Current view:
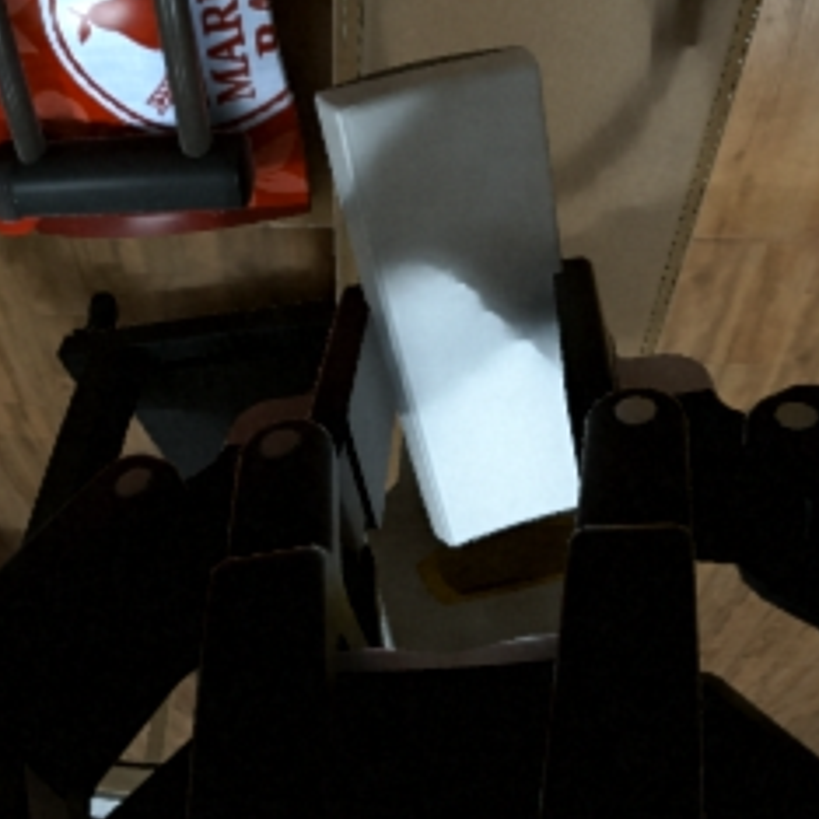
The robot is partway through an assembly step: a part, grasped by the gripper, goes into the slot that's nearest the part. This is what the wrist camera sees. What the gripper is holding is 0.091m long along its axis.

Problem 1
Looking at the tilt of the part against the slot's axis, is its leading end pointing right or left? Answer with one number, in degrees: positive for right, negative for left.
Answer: 15.2
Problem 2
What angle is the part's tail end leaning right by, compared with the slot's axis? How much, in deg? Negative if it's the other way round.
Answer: -15.2
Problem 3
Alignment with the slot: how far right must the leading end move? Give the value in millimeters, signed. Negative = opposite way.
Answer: 2.9
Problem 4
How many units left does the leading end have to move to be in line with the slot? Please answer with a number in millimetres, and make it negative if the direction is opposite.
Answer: -2.9
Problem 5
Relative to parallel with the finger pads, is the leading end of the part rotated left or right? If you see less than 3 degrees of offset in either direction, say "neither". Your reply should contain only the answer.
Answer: neither
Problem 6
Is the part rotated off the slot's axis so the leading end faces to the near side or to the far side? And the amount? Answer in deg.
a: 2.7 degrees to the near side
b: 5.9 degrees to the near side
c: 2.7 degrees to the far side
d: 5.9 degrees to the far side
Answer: b
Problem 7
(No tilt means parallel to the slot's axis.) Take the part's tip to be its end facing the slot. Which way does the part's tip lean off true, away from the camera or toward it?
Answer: Toward
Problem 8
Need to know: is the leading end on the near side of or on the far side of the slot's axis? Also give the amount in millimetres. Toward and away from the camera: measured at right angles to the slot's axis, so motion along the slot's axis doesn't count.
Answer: 1.5 mm to the near side
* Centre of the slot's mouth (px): [519, 554]
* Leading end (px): [513, 515]
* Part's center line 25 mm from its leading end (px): [494, 424]
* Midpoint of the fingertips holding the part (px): [475, 319]
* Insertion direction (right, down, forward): [-0.14, 0.76, 0.63]
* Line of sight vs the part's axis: 41.3 degrees
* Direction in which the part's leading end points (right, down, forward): [0.11, 0.85, 0.52]
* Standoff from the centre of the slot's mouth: 17.1 mm
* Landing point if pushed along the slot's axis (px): [504, 557]
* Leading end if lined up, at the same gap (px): [528, 512]
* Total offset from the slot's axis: 3.3 mm
